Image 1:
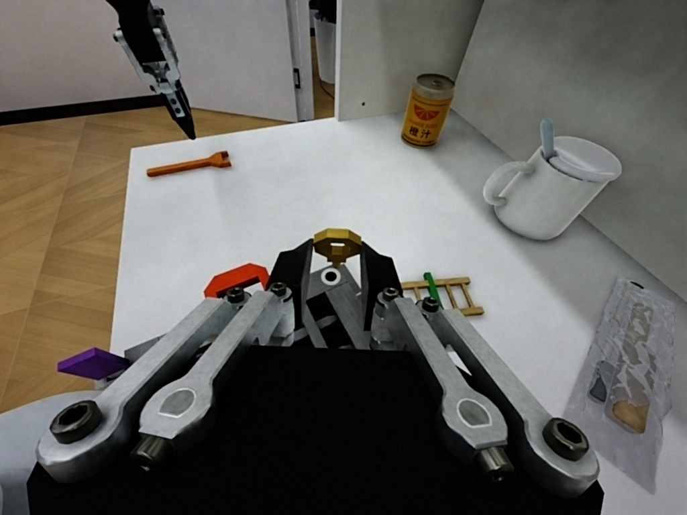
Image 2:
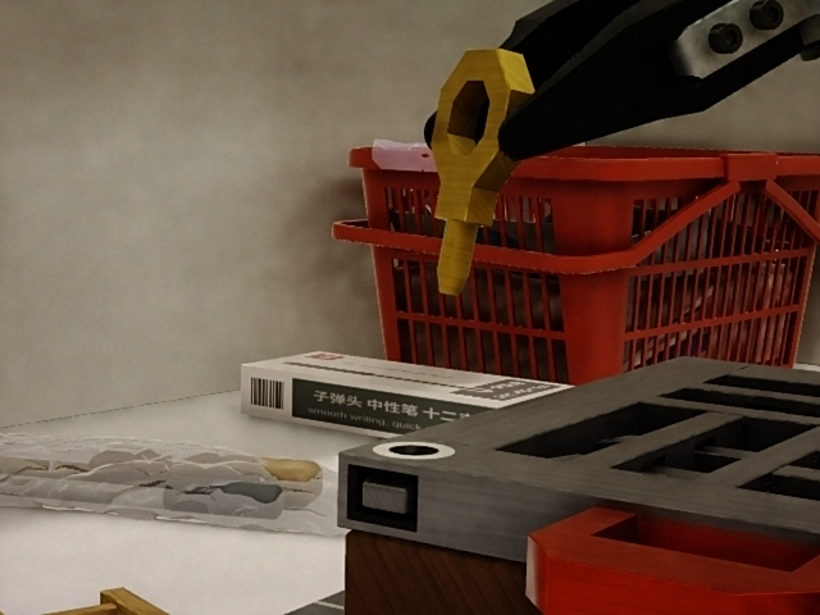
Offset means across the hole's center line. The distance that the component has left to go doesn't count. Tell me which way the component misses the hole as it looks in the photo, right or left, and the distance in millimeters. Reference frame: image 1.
Right, 4 millimeters

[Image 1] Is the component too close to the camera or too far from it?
Too close

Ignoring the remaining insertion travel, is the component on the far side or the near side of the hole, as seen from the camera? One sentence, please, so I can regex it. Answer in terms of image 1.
It is on the near side.

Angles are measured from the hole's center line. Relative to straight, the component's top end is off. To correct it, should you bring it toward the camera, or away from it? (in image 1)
away

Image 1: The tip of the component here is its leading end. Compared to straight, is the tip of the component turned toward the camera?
No

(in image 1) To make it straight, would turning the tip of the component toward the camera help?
Yes
